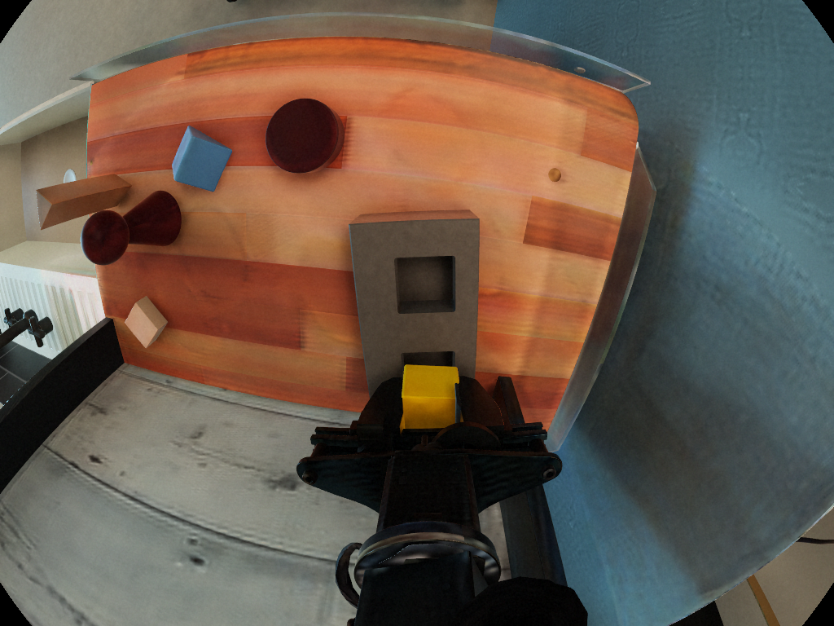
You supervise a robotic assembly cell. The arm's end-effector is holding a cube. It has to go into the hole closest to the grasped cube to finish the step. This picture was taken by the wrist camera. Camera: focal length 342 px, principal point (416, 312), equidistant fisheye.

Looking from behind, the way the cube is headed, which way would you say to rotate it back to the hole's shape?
Counterclockwise.
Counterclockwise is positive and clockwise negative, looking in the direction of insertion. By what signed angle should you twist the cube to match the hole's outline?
+5°
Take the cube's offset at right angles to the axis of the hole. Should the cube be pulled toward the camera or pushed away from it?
pulled
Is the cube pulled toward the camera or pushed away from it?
pushed
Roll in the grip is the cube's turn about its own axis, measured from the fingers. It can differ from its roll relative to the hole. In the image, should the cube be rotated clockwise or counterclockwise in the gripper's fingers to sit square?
counterclockwise
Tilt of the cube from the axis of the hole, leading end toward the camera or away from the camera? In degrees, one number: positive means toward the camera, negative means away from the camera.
0
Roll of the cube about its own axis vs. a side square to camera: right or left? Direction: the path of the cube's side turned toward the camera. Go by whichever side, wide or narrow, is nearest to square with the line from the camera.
right
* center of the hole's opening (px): (428, 374)
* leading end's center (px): (429, 386)
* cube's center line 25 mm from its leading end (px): (429, 416)
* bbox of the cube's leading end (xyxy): [403, 363, 457, 406]
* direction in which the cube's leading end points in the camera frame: [0.02, -0.42, 0.91]
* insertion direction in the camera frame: [0.01, -0.41, 0.91]
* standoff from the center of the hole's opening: 5.0 mm
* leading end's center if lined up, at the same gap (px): (428, 379)
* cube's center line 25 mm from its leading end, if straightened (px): (430, 416)
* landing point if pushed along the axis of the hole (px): (429, 380)
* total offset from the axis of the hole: 4.4 mm
